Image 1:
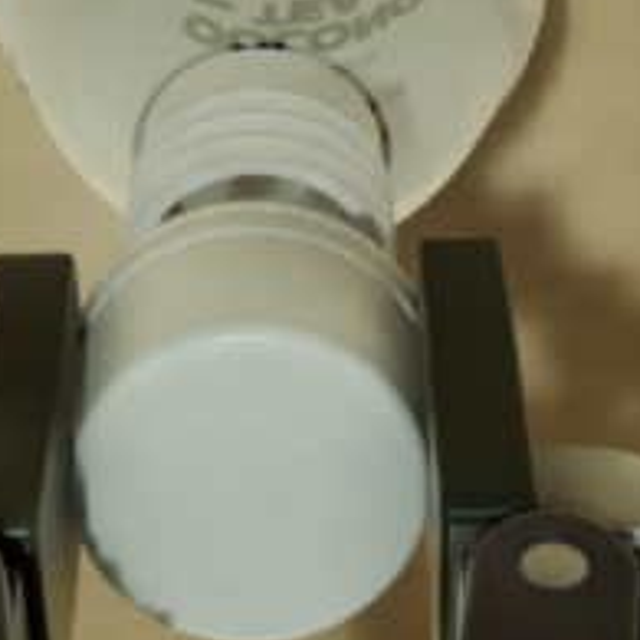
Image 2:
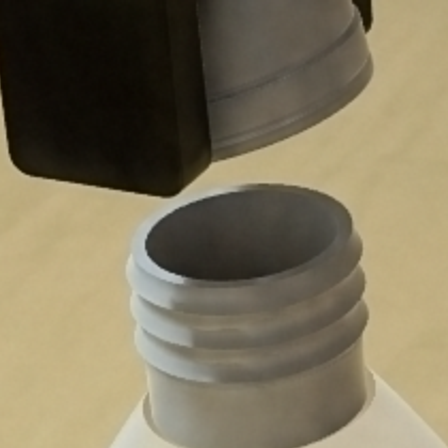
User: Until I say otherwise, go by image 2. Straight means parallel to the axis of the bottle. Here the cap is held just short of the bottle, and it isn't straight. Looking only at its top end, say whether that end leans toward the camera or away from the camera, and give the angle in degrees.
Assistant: Away from the camera, 6.5°

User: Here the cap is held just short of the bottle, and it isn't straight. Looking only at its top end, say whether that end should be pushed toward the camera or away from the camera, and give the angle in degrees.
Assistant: Toward the camera, 6.5°

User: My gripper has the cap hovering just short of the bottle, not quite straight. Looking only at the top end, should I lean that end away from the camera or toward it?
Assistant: Toward the camera.

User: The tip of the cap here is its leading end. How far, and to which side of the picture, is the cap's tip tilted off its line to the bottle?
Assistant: 9.4° to the right

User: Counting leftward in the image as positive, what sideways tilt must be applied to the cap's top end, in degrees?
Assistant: -9.4°
